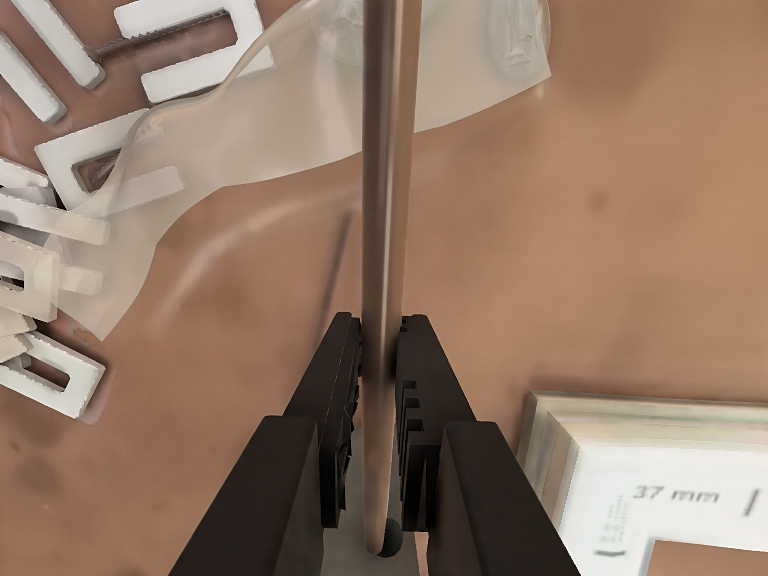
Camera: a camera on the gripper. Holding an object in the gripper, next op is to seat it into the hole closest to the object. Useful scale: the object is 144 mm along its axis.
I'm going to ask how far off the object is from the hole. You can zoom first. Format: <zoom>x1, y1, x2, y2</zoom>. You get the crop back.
<zoom>280, 426, 430, 576</zoom>
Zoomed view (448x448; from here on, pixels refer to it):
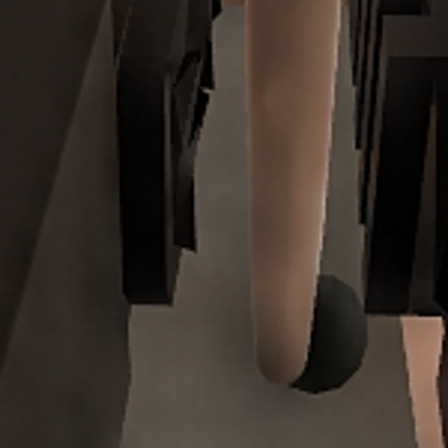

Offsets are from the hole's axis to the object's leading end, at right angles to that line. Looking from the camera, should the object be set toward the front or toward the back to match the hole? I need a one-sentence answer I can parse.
It should be set toward the back.

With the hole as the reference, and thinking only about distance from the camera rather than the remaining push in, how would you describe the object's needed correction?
Further from the camera

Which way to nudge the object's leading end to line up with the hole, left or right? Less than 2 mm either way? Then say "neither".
right

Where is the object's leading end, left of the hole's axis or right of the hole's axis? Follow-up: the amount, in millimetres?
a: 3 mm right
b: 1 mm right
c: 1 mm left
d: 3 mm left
d

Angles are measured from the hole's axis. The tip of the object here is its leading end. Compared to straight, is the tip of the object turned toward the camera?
No

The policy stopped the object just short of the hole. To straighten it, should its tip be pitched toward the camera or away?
Its tip should be pitched toward the camera.

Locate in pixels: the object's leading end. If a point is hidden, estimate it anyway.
(280, 360)

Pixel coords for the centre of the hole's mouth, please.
(310, 327)

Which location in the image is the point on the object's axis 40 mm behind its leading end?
(289, 85)

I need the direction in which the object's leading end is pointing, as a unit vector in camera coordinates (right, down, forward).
[-0.03, 0.94, 0.34]

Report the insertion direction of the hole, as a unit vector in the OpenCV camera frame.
[-0.05, 0.97, 0.23]

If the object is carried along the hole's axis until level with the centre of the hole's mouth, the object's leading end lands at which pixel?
(280, 375)
